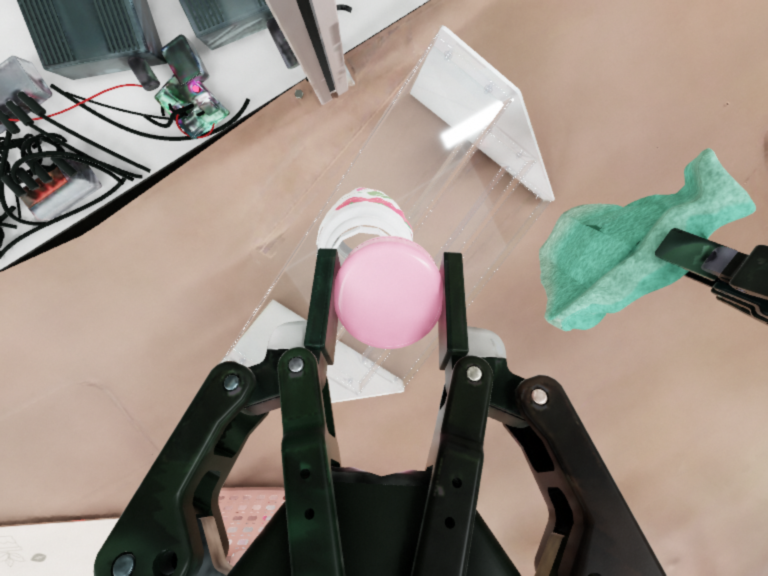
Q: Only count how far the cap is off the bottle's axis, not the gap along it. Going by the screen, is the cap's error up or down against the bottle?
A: The error is down on the screen.
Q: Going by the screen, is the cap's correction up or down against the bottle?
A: The correction is up on the screen.
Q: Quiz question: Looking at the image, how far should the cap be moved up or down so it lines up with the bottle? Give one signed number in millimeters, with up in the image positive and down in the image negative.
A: +2.5 mm
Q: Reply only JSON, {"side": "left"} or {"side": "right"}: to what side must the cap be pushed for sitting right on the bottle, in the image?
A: {"side": "left"}
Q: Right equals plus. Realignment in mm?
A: -9.2 mm
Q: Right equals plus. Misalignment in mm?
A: 9.2 mm
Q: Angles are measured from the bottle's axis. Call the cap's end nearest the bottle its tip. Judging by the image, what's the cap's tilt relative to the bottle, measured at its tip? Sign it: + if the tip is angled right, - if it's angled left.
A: 4°
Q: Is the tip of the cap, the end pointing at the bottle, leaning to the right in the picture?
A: Yes
